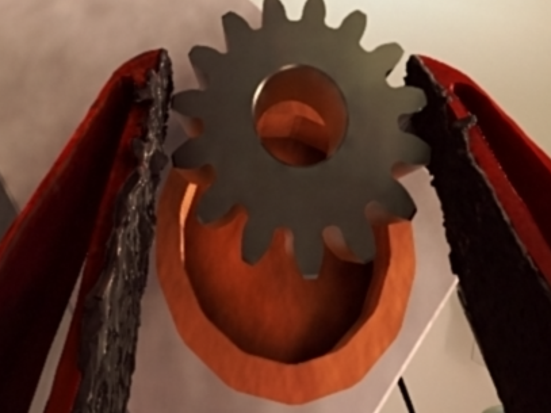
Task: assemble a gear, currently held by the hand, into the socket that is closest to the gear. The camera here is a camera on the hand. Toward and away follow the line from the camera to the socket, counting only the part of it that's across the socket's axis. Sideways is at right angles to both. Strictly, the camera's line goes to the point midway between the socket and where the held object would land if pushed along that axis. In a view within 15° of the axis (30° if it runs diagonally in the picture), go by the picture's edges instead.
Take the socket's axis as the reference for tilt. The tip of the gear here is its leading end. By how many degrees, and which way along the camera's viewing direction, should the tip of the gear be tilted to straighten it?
10° toward the camera

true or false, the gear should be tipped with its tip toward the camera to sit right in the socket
true

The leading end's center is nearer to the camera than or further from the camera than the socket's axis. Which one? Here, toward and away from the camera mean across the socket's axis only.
Further

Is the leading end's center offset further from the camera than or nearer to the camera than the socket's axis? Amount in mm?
10 mm further
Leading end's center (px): (291, 140)
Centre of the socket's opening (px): (285, 220)
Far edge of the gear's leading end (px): (329, 46)
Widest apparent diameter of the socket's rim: 250 px
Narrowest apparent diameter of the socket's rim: 207 px
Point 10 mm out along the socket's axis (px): (291, 208)

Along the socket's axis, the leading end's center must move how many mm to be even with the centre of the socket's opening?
Hard to tell from nearly end-on: about 4 to 17 mm. A side view would help.
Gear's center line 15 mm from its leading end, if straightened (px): (301, 111)
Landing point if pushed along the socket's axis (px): (283, 163)
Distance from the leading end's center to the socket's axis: 11 mm
